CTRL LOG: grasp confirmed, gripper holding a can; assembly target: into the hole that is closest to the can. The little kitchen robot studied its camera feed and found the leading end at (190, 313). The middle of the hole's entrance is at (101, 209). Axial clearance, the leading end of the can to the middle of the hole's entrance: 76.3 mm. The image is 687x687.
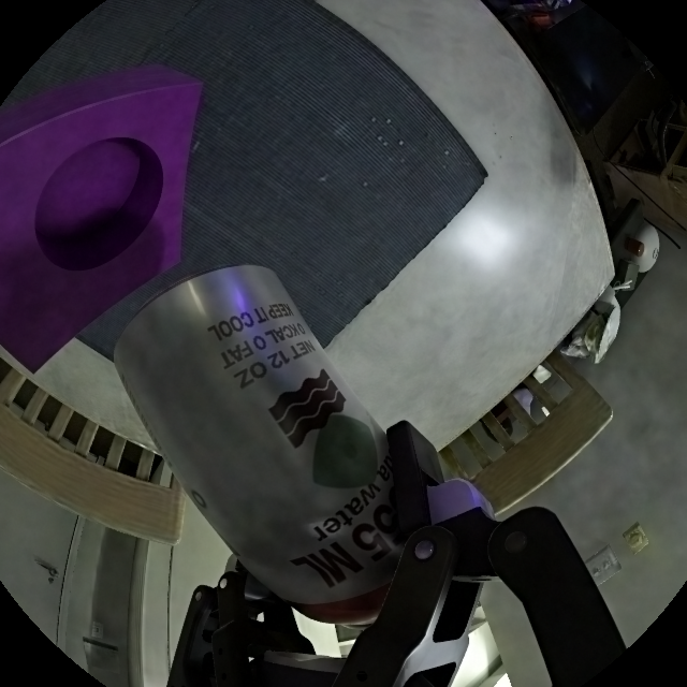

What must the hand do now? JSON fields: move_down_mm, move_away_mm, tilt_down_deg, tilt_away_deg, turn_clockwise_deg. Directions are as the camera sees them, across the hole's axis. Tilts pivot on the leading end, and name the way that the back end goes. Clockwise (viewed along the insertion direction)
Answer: {"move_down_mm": 0.8, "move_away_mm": -0.7, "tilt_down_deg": -13, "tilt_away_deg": 2, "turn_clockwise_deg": 0}
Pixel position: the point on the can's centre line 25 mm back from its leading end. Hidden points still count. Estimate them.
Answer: (224, 371)
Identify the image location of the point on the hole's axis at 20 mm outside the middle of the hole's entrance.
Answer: (117, 230)
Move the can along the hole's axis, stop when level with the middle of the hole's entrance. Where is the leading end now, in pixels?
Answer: (103, 208)
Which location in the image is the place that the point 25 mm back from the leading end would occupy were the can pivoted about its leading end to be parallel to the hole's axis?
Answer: (237, 361)
